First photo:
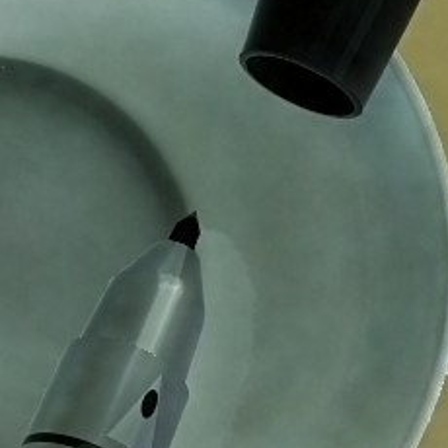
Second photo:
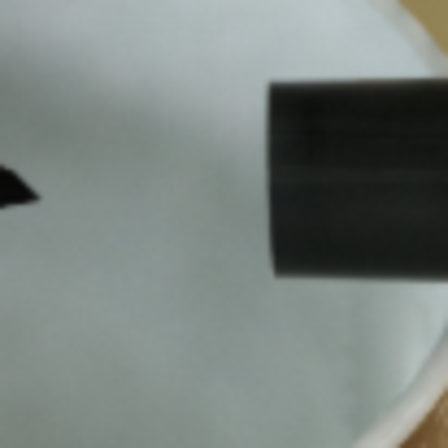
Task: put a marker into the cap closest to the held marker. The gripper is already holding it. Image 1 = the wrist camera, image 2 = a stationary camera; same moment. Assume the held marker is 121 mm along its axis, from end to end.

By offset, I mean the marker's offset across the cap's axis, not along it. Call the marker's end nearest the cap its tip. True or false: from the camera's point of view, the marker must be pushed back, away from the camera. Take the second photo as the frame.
False

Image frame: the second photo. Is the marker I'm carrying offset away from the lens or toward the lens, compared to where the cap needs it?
It's offset away from the lens.

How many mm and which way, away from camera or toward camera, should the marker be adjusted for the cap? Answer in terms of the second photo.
5.5 mm toward the camera.

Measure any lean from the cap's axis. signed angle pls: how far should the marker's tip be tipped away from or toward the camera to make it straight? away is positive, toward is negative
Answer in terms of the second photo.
-12°

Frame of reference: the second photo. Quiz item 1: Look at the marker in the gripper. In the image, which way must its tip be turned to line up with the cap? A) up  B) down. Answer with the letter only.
A

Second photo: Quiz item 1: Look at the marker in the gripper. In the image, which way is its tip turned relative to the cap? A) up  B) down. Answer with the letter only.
B

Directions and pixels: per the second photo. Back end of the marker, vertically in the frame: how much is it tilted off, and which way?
18°, up

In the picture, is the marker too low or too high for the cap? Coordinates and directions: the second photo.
It's too low in the picture.

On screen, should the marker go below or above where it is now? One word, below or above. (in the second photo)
above
